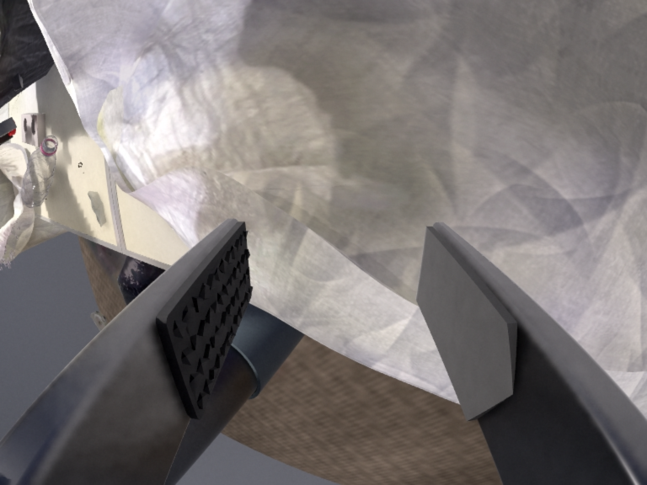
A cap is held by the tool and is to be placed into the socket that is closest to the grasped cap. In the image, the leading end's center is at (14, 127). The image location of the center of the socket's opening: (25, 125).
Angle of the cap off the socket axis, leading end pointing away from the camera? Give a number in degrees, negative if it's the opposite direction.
5
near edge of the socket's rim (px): (27, 125)
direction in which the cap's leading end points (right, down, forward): [0.30, -0.40, 0.86]
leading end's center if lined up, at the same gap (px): (14, 128)
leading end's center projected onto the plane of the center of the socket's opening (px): (25, 124)
